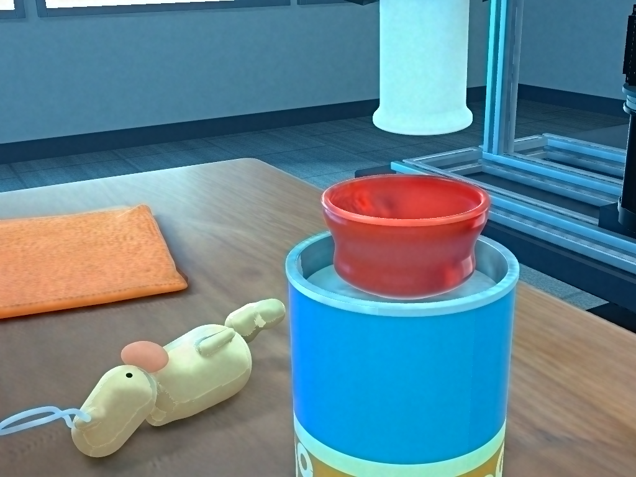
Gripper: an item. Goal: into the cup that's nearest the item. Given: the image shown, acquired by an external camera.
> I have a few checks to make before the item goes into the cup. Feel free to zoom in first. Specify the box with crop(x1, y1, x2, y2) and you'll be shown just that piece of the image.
crop(230, 0, 610, 380)
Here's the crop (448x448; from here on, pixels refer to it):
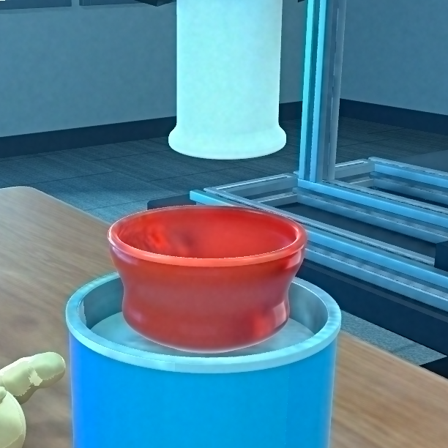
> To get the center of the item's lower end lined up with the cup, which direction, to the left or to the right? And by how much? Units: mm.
left, 5 mm
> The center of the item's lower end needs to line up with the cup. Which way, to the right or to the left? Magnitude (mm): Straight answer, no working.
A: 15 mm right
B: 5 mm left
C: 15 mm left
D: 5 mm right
B
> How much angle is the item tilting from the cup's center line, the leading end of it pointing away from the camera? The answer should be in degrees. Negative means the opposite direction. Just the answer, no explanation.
4
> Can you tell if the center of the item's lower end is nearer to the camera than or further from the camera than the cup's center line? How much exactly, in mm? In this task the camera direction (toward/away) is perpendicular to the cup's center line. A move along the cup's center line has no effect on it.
further, 19 mm
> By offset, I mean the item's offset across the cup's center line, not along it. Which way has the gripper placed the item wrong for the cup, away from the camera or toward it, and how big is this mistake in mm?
Away from the camera, 19 mm.
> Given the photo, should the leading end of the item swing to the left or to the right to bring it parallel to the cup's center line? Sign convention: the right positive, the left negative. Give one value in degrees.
-1
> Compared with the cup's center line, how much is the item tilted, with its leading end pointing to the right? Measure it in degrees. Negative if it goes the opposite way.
1
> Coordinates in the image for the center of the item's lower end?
(226, 143)
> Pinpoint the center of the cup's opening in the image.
(206, 229)
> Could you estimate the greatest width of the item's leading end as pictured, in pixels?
117 px
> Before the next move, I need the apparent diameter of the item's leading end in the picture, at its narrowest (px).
31 px
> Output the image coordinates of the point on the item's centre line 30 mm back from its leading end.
(228, 20)
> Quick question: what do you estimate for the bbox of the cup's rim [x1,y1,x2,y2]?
[116, 206, 298, 257]
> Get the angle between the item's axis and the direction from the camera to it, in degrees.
75°
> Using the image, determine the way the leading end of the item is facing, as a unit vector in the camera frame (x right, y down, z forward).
[0.04, 0.91, 0.41]
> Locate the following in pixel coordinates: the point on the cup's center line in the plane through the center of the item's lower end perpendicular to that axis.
(207, 159)
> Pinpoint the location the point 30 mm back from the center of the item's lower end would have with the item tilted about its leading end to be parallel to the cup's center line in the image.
(229, 19)
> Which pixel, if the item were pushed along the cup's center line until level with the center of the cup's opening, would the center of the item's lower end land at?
(225, 209)
